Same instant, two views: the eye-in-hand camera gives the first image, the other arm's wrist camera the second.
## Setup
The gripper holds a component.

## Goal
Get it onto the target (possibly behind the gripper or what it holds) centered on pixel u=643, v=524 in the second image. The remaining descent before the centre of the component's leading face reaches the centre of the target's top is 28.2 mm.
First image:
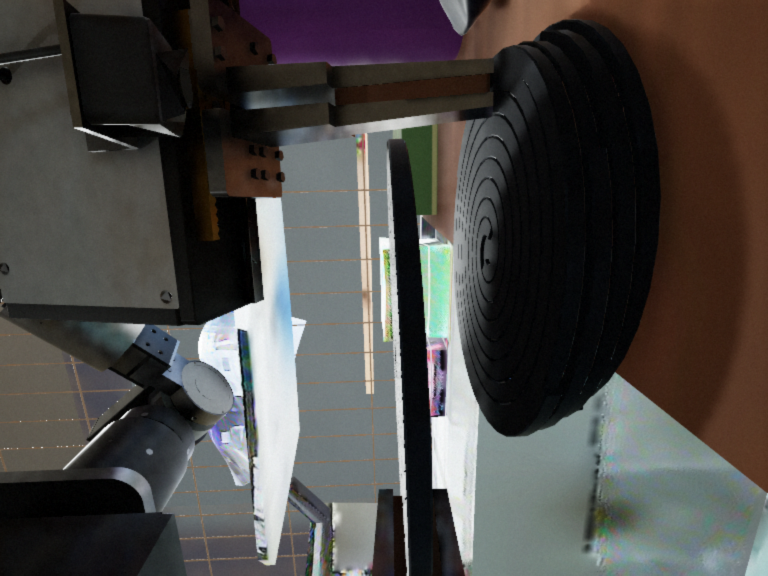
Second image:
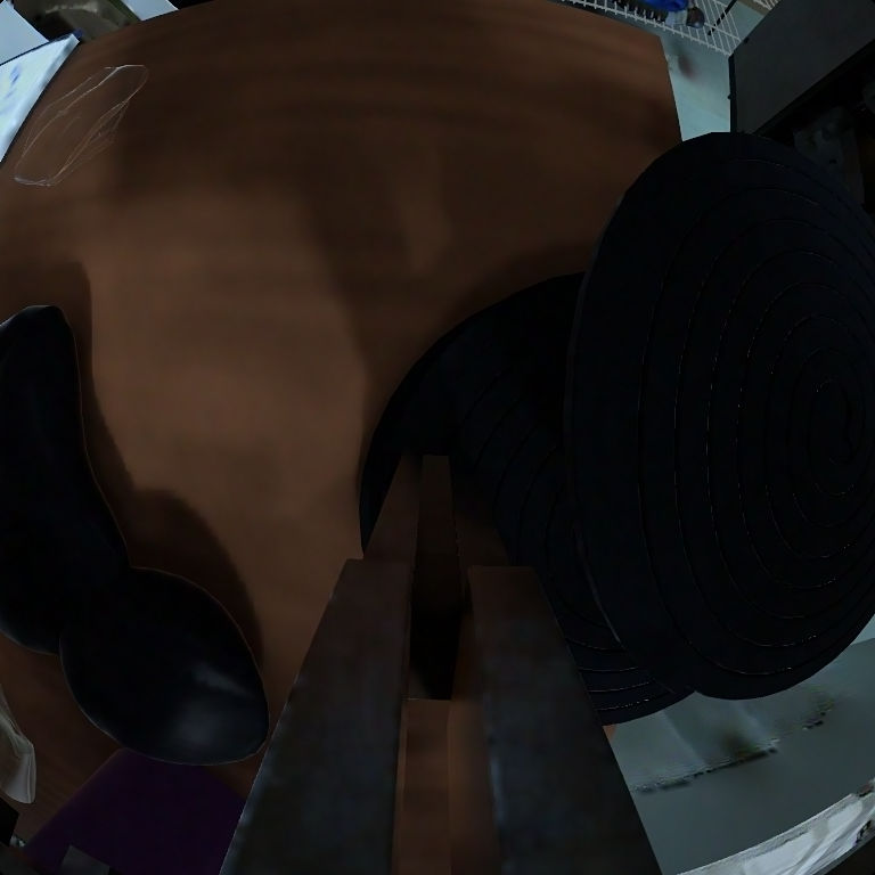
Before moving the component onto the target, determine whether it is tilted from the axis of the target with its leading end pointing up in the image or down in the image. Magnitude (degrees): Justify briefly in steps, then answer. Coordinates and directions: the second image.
Leading end at (824, 423)
10 mm back along its center line: (862, 425)
If it were straight, that would be at (862, 423)
The difference has a component of 1.5 px down in the image
At about 5.43 px/mm, that's 1.5 / 5.43 = 0.3 mm
Its rear end leans asin(0.3 / 10) = 2° that way, so its leading end points up in the image
=> 2° up
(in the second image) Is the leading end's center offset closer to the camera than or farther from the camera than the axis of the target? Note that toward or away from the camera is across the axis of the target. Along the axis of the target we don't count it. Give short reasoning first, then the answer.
The second image: leading end at (824, 423), target at (643, 524)
The first image: leading end at (409, 357), target at (485, 249)
Let g be the gap along the axis, d the offset away from the second image's camera, and s the offset downward in the second image
s ≈ -28.2 mm
In the second image it looks 28.9 mm out along the axis: 0.53 g + 0.82 d + 0.22 s = 28.9
In the first image it looks 21.5 mm out along the axis: 0.97 g + 0.06 d + 0.25 s = 21.5
Solving: g = 27.9 mm, d = 24.8 mm
=> Farther
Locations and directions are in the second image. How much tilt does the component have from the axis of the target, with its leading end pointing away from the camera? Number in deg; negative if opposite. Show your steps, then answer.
If it were straight, the component would be seen about 53° from end-on
It's seen about 54° from end-on
Its rear end leans 54 - 53 = 1° farther from the camera, so its leading end points closer to the camera
=> -1
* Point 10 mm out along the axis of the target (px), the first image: (455, 250)
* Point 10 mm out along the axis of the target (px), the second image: (665, 535)
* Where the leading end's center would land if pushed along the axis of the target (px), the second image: (741, 422)
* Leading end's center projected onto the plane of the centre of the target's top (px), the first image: (506, 354)
